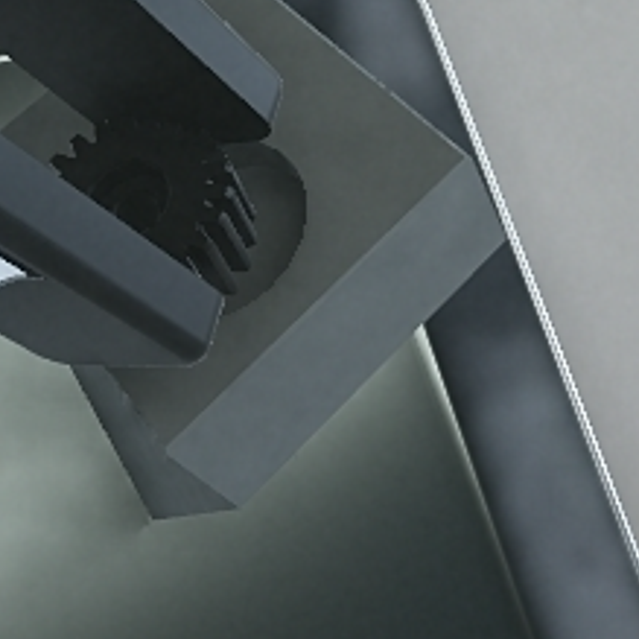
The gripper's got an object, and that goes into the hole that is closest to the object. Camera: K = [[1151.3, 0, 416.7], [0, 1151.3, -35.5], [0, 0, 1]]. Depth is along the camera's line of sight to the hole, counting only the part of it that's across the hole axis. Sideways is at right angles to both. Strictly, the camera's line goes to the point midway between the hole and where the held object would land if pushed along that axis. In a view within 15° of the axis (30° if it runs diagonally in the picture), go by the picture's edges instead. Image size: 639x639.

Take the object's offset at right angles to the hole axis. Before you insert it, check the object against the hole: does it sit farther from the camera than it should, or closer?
Closer
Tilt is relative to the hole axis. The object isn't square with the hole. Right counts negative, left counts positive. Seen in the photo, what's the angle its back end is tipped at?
-5°
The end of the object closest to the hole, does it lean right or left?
It leans left.
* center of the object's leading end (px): (160, 248)
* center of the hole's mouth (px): (212, 225)
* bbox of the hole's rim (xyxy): [120, 139, 306, 321]
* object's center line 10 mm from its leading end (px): (132, 206)
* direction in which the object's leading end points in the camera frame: [0.12, 0.62, 0.77]
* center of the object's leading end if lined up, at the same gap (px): (183, 191)
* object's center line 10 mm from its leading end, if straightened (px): (120, 206)
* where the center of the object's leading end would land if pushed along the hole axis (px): (192, 281)
